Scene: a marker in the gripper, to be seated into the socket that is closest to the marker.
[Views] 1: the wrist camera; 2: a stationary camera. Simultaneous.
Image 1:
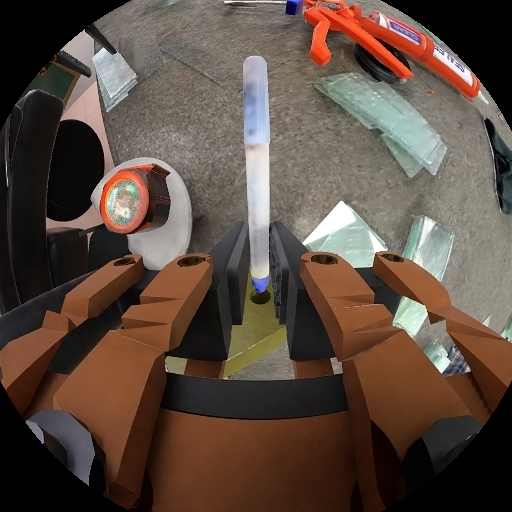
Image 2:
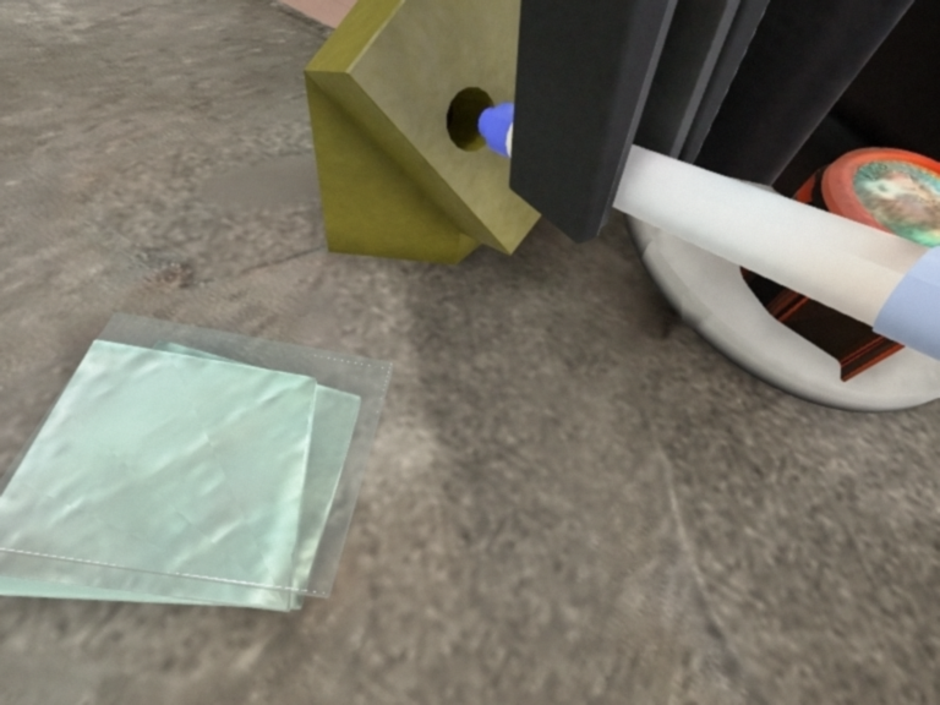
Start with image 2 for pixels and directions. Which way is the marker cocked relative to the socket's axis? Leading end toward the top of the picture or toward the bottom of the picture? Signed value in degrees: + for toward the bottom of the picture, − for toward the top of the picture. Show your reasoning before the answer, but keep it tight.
Leading end at (489, 122)
50 mm back along its center line: (664, 193)
If it were straight, that would be at (668, 150)
The difference has a component of 43.6 px toward the bottom of the picture
At about 6.55 px/mm, that's 43.6 / 6.55 = 6.7 mm
Its back end leans asin(6.7 / 50) = 8° that way, so its leading end points toward the top of the picture
=> -8

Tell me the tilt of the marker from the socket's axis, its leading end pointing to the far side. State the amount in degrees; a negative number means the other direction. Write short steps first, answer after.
If it were straight, the marker would be seen about 36° from end-on
It's seen about 40° from end-on
Its back end leans 40 - 36 = 4° to the far side, so its leading end points to the near side
=> -4
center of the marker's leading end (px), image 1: (260, 289)
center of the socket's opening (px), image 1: (260, 296)
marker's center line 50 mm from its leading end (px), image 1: (258, 216)
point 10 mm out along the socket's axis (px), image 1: (260, 286)
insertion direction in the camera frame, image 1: [0.02, 0.76, 0.64]
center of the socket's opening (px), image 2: (471, 120)
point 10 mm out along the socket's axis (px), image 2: (496, 123)
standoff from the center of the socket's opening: 7.4 mm
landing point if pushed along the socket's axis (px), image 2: (472, 119)
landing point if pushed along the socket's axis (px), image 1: (260, 296)
